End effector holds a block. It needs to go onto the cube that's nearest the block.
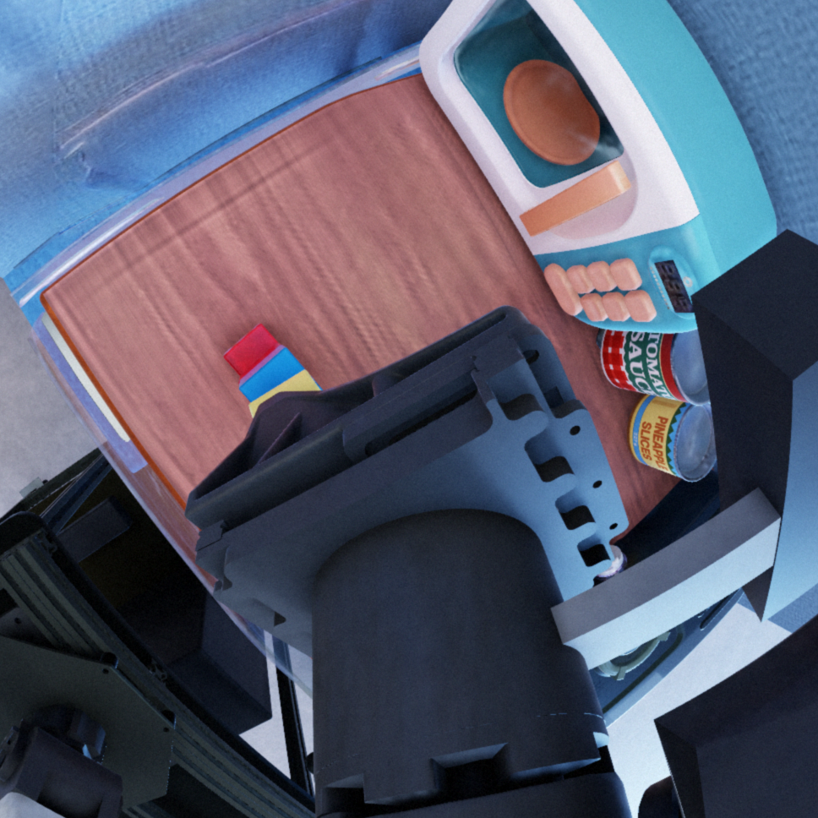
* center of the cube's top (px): (282,391)
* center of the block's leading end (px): (293,412)
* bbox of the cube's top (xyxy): [237, 346, 327, 435]
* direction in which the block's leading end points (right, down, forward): [-0.27, -0.38, 0.89]
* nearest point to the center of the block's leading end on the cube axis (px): (284,394)
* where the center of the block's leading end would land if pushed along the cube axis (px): (291,408)

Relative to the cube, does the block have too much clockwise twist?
Yes.

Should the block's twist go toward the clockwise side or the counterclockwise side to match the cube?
counterclockwise

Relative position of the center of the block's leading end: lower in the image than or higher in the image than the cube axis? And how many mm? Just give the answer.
lower, 7.8 mm

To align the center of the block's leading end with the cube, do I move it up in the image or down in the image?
up

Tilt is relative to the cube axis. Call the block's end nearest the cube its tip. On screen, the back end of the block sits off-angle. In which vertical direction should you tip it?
Up

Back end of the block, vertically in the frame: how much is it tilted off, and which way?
14°, down

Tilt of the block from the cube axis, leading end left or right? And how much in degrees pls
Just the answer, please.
left, 7°

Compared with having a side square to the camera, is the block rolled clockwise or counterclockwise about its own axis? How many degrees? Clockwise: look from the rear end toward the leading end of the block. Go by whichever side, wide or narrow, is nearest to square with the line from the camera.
counterclockwise, 5°

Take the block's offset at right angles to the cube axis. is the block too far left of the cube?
no

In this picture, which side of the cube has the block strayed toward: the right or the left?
It has strayed toward the right.
